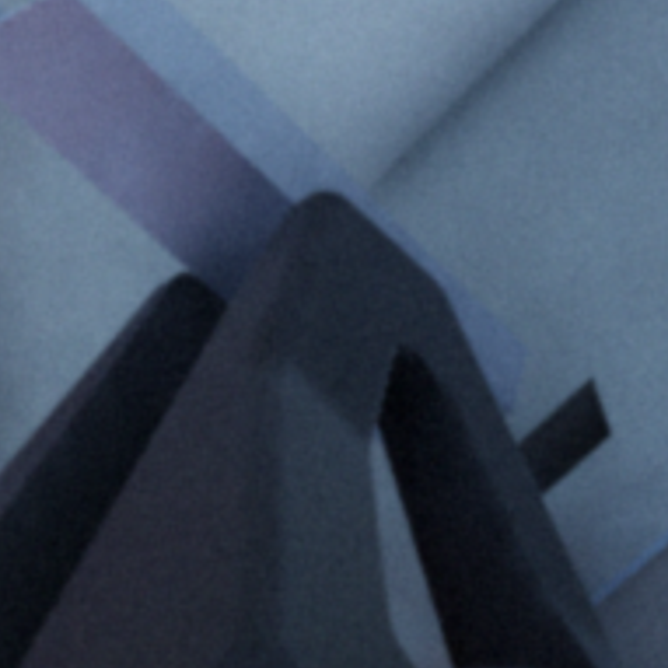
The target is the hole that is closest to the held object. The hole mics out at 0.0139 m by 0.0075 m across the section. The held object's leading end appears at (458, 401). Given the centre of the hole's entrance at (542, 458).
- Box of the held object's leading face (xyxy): [390, 348, 527, 452]
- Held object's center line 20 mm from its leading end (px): (298, 251)
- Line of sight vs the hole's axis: 56.3°
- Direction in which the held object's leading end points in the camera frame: [0.65, 0.63, 0.42]
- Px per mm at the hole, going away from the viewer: 6.9
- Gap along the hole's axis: 10 mm
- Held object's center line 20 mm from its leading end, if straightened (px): (271, 278)
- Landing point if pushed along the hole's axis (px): (542, 456)

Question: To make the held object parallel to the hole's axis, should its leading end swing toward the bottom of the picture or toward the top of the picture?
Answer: Up

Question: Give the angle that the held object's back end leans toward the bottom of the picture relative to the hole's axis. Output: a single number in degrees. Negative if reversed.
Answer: -8.2

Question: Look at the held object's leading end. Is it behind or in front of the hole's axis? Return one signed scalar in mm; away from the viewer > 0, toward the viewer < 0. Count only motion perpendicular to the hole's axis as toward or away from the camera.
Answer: 0

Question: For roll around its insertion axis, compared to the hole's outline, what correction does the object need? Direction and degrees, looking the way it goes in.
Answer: Counterclockwise 23.8°

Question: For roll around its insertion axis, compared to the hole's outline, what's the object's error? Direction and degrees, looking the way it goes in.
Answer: Clockwise 23.8°

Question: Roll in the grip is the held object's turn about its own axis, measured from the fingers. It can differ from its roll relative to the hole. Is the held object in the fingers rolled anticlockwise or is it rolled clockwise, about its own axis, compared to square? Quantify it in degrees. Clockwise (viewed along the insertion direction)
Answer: Clockwise, 12.9°

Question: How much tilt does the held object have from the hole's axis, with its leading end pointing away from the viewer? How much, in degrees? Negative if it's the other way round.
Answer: 2.5
